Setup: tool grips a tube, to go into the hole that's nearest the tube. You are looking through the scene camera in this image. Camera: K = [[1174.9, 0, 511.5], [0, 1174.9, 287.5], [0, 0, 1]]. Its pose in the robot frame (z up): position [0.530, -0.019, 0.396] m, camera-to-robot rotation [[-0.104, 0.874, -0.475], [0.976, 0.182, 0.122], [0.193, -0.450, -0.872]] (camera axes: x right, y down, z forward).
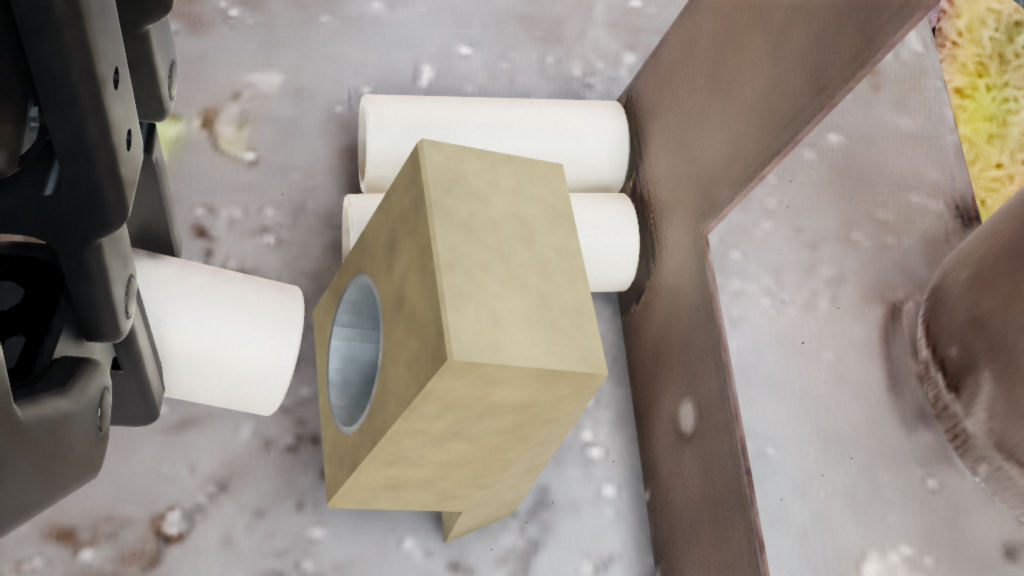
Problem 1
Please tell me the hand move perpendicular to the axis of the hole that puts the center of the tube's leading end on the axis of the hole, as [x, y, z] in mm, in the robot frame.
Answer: [-0.9, -0.2, -0.1]

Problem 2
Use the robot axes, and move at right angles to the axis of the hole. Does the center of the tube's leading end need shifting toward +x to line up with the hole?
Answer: no

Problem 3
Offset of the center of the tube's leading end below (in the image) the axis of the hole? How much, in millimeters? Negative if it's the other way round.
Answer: 0.8

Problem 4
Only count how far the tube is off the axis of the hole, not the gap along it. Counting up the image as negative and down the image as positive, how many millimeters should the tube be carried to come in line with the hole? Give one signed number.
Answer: -0.8 mm

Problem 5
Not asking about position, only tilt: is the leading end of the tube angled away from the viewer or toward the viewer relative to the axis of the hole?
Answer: toward

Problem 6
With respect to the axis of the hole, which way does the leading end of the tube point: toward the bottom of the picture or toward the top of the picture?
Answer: down

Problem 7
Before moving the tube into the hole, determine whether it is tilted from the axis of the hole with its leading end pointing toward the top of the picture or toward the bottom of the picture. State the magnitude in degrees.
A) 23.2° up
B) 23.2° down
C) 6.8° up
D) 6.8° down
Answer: D

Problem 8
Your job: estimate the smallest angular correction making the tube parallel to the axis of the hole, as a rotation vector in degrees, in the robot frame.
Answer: [-1, 2, 7]

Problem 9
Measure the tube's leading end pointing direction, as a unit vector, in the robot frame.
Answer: [-0.07, 0.96, -0.26]
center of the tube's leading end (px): (284, 351)
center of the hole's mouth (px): (353, 352)
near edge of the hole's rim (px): (379, 355)
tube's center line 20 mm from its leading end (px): (163, 325)
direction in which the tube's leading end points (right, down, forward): [0.90, 0.23, 0.38]
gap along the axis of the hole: 12.3 mm
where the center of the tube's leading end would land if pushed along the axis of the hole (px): (353, 357)
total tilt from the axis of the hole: 7.7°
